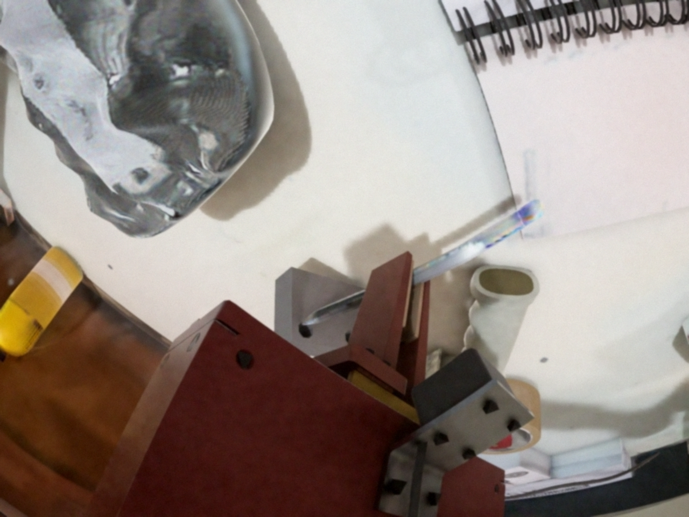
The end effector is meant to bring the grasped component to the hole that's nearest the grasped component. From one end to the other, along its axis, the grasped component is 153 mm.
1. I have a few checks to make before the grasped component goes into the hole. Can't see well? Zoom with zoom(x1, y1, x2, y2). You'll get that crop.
zoom(230, 290, 330, 390)
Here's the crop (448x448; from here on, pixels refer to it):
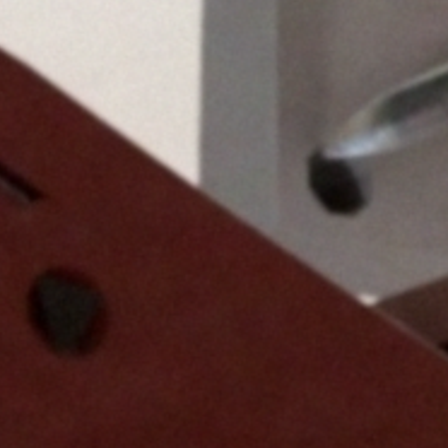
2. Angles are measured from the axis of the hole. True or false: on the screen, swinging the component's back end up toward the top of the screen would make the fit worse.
False
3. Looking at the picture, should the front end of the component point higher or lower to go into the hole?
lower
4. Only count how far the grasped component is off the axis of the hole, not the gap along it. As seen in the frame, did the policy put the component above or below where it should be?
Above
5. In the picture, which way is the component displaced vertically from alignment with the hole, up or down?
Up
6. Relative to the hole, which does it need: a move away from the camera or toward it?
away
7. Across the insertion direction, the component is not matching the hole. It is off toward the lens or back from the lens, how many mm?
Toward the lens, 2.8 mm.
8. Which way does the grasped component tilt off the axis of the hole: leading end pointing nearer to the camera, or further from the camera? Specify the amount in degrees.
3° nearer
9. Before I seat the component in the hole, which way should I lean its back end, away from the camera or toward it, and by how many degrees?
Toward the camera, by 3 degrees.
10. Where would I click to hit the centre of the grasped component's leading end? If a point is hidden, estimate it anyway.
[324, 152]
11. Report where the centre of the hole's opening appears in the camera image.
[340, 179]
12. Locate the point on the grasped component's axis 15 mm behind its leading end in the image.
[392, 121]
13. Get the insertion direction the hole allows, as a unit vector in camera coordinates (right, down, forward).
[-0.62, 0.44, 0.65]
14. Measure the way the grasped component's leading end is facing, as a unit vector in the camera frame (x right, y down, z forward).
[-0.68, 0.40, 0.61]
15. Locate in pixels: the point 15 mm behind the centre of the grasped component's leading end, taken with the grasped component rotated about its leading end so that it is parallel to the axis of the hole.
[384, 117]
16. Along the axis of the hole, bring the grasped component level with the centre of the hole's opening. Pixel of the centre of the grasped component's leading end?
[311, 160]
